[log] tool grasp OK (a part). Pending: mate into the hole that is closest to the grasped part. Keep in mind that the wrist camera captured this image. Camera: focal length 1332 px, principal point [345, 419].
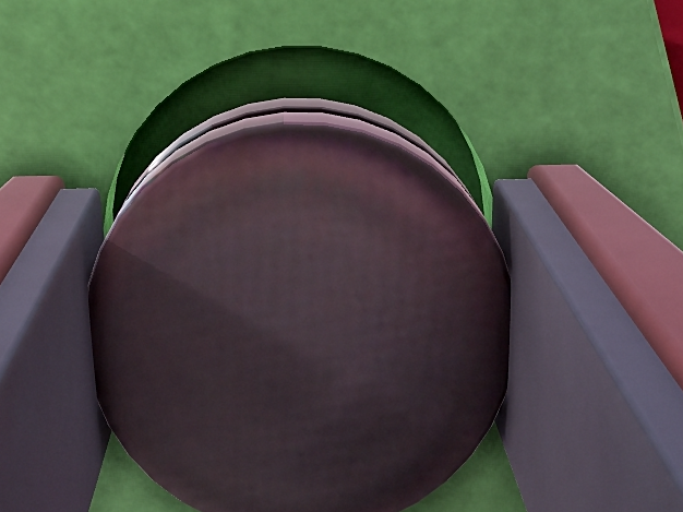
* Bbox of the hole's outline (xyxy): [103, 46, 495, 429]
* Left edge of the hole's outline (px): [104, 263]
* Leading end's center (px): [300, 295]
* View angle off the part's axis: 16°
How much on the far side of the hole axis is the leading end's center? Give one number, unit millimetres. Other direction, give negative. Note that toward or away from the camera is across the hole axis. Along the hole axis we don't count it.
1.9
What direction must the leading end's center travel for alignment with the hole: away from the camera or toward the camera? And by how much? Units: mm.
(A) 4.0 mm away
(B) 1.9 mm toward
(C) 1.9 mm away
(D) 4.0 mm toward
B
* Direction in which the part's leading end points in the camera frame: [-0.04, -0.37, 0.93]
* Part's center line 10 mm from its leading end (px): [301, 331]
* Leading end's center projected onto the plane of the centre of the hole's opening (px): [298, 268]
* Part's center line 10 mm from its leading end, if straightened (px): [303, 332]
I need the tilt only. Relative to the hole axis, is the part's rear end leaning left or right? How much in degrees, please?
1° left
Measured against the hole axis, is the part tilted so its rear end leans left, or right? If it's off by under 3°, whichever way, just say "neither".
neither
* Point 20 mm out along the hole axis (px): [307, 316]
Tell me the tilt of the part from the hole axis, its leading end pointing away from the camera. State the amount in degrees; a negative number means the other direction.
1
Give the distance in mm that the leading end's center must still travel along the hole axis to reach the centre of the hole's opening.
Unclear from nearly end-on: roughly 2 to 15 mm. A look from the side would settle it.
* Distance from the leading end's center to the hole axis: 1.9 mm
